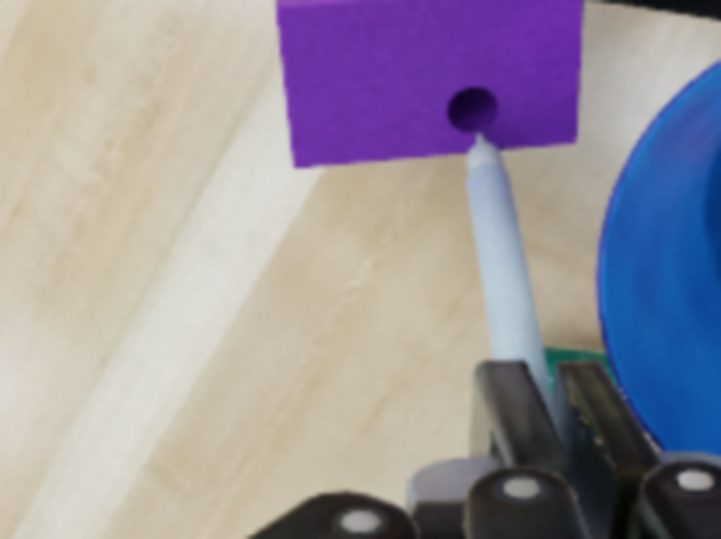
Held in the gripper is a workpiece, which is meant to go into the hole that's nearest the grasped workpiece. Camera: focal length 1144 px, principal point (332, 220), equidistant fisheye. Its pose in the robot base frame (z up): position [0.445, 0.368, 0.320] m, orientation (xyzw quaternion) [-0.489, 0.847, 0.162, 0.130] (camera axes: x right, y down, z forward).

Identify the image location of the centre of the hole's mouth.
(472, 110)
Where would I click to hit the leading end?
(479, 133)
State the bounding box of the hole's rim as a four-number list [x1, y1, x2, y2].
[446, 87, 498, 132]
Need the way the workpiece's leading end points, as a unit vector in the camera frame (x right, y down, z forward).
[-0.01, -0.67, 0.74]
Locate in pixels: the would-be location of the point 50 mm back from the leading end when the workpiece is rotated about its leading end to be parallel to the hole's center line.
(530, 301)
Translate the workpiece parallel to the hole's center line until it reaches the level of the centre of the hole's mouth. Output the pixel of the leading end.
(478, 130)
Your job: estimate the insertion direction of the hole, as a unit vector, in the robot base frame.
[0.59, 0.09, -0.80]
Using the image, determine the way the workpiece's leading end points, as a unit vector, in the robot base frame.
[0.63, 0.00, -0.77]
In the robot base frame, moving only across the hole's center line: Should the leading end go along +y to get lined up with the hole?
no
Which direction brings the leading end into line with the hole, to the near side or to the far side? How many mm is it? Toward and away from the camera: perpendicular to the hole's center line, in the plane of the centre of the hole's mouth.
near side, 5 mm
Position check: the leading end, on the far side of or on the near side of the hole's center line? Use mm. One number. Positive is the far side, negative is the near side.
5
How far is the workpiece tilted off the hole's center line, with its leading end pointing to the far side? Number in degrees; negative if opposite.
-5
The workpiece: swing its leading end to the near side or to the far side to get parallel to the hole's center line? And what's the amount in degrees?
far side, 5°
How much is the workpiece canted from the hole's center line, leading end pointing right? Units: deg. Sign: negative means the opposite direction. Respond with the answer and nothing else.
4
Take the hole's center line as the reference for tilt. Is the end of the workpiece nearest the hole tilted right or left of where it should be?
right
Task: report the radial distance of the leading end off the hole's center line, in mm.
5 mm
